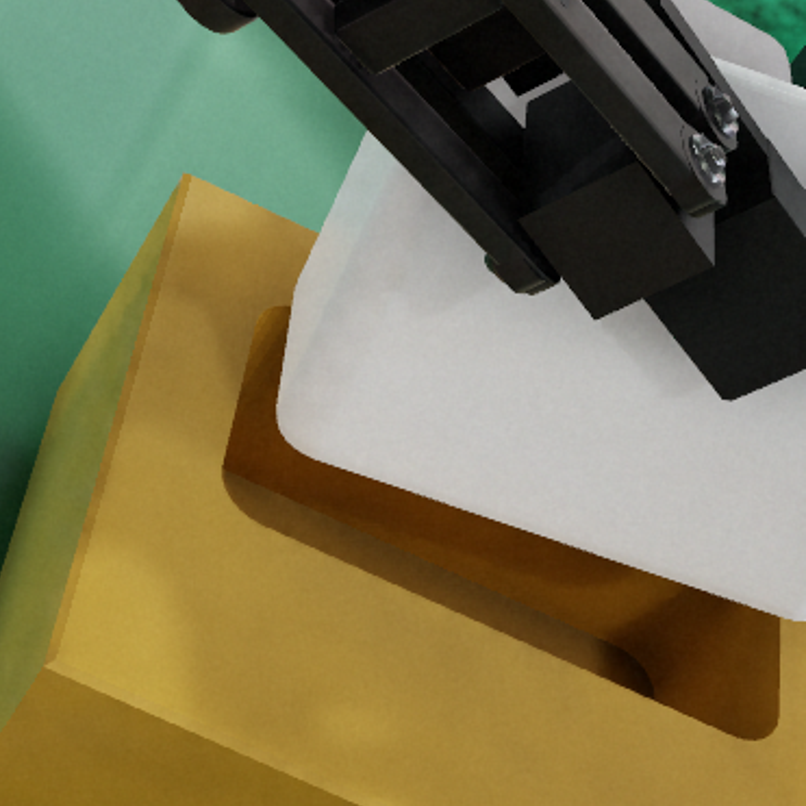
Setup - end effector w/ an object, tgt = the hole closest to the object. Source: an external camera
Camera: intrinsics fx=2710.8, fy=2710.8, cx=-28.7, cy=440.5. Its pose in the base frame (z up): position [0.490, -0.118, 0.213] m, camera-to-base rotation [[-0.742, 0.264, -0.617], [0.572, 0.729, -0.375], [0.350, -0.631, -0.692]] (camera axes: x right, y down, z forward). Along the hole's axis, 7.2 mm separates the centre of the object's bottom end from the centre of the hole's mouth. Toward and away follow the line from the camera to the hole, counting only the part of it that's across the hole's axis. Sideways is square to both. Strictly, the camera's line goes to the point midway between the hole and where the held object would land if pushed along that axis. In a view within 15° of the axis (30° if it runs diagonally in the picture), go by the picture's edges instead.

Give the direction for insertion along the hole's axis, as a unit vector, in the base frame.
[0.00, 0.00, -1.00]

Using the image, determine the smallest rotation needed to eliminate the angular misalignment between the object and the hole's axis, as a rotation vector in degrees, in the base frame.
[-7, -1, 0]

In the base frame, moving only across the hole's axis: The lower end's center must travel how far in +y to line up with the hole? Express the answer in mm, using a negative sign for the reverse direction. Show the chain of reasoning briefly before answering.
Move right ≈ 1.1 mm, along [-0.31, 0.95, 0.00]
Move away from the camera ≈ -3.5 mm, along [-0.95, -0.31, 0.00]
y: 1.1 × 0.95 + -3.5 × -0.31 = 2.1 mm
Answer: 2.1

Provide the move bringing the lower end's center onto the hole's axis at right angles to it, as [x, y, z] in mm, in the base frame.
[3.0, 2.1, 0.0]

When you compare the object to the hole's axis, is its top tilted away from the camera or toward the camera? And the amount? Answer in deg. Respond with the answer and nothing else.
1° away

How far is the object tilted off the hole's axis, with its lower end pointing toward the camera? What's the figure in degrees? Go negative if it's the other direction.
1

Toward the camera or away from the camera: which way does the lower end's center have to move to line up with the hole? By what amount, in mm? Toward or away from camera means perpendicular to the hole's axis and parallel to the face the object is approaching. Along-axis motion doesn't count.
3.5 mm toward

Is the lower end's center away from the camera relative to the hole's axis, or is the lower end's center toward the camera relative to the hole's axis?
Away

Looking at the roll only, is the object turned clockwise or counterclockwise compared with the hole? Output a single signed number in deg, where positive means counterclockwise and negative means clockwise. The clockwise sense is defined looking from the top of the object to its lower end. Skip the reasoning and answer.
1

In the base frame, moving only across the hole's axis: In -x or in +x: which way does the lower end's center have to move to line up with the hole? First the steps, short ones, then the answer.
Move right ≈ 1.1 mm, along [-0.31, 0.95, 0.00]
Move away from the camera ≈ -3.5 mm, along [-0.95, -0.31, 0.00]
x: 1.1 × -0.31 + -3.5 × -0.95 = 3.0 mm
Answer: +x

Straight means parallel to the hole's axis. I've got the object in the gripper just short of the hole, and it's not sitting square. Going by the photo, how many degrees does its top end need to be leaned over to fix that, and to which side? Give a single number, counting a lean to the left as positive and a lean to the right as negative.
-7°

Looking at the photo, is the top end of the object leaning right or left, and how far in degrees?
Left, 7°
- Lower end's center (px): (552, 449)
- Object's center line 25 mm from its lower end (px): (656, 267)
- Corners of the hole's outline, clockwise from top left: (263, 290), (782, 527), (778, 756), (213, 503)
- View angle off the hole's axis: 51°
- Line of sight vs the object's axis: 54°
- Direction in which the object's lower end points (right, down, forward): [-0.27, 0.71, 0.65]
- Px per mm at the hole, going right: 9.8
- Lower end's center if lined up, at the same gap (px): (547, 472)
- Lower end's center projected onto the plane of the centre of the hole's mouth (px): (517, 493)
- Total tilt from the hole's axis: 7°
